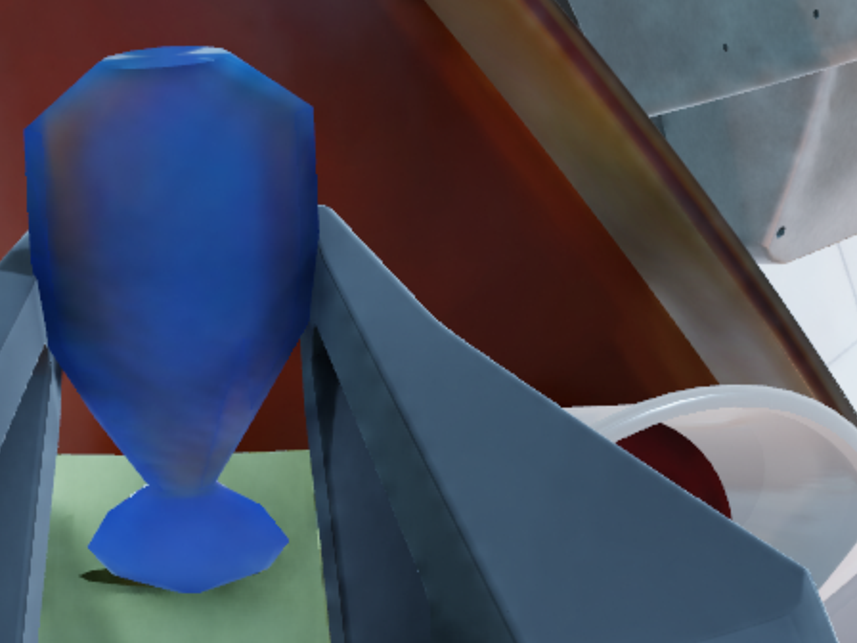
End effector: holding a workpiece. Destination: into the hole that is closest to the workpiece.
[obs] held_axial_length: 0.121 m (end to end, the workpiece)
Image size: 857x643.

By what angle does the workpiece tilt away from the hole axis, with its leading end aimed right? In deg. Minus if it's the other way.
-0.4
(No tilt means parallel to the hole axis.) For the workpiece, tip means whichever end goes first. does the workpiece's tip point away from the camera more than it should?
yes
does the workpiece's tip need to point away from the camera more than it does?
no
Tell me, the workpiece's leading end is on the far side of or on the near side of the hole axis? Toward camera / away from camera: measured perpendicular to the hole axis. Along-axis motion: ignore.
near side
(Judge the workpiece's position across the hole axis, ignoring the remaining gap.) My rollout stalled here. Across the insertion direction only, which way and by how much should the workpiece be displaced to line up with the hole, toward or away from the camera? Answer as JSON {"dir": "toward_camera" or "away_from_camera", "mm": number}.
{"dir": "away_from_camera", "mm": 3.2}
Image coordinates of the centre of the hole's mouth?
(173,574)
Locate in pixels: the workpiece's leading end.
(190,585)
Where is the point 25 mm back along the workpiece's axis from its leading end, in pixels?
(188,534)
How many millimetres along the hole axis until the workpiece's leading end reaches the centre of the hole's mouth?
1.0 mm
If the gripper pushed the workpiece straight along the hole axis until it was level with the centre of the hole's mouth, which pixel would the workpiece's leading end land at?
(190,587)
